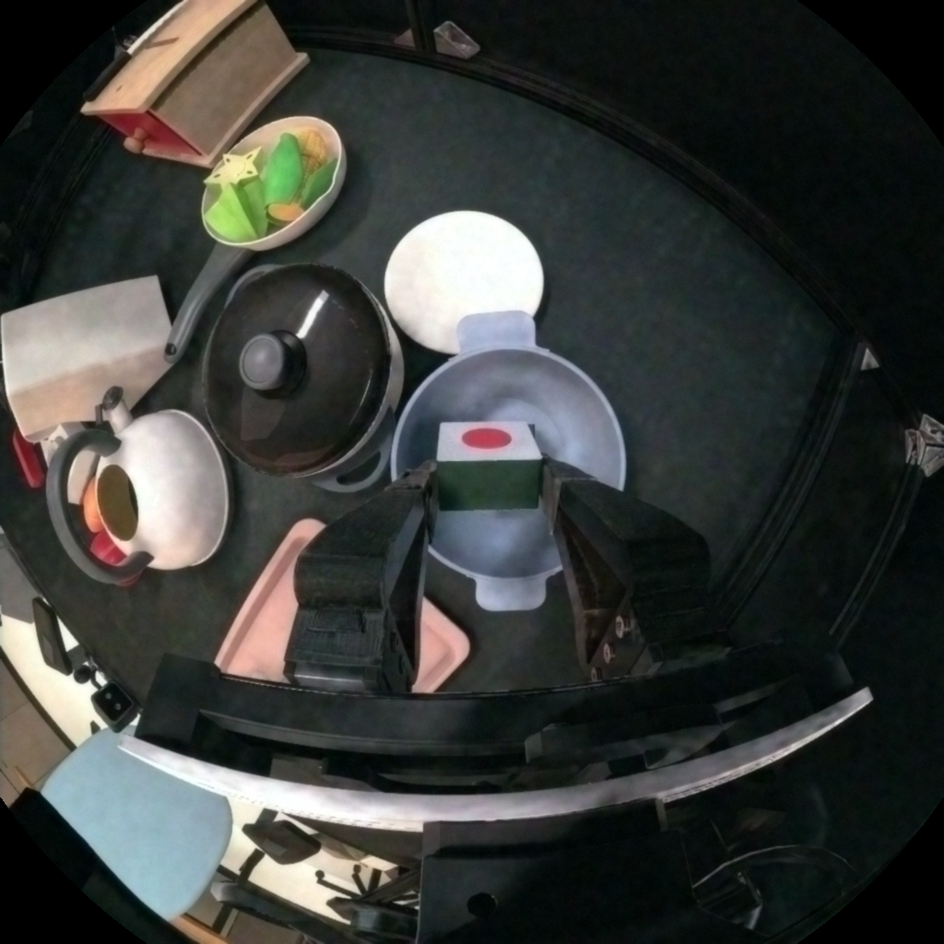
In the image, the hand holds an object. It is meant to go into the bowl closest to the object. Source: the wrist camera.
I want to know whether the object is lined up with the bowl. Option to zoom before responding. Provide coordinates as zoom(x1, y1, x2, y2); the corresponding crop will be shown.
zoom(290, 260, 720, 690)
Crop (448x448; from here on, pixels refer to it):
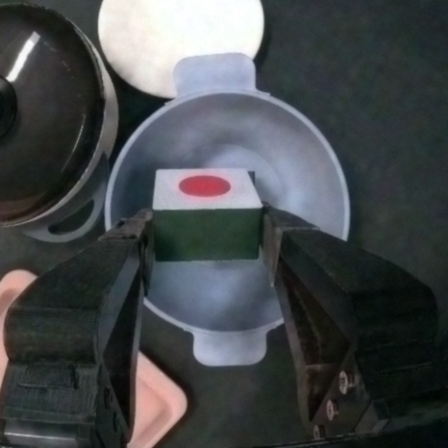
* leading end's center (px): [201, 191]
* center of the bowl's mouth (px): [229, 216]
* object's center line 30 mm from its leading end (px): [206, 227]
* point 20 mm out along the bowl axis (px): [232, 221]
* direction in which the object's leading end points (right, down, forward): [-0.03, -0.47, 0.88]
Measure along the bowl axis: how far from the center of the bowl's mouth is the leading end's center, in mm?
Can't tell exactly from nearly end-on: roughly 16 to 36 mm. A look from the side would help.
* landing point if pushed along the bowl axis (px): [201, 189]
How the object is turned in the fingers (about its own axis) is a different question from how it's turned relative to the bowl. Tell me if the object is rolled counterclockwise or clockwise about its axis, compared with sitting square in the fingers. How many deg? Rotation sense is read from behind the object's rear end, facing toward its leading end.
clockwise, 0.5 deg
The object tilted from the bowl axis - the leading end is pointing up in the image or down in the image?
up
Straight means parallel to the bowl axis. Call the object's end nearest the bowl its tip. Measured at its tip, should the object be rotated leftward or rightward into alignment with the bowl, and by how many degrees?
Rightward, 3.6°
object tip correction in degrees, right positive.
3.6
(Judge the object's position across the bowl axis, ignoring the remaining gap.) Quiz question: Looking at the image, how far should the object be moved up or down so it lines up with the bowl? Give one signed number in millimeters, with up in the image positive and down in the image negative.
-12.5 mm
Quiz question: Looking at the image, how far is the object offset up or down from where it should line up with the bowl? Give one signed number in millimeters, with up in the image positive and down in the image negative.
+12.5 mm
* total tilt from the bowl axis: 21.4 deg
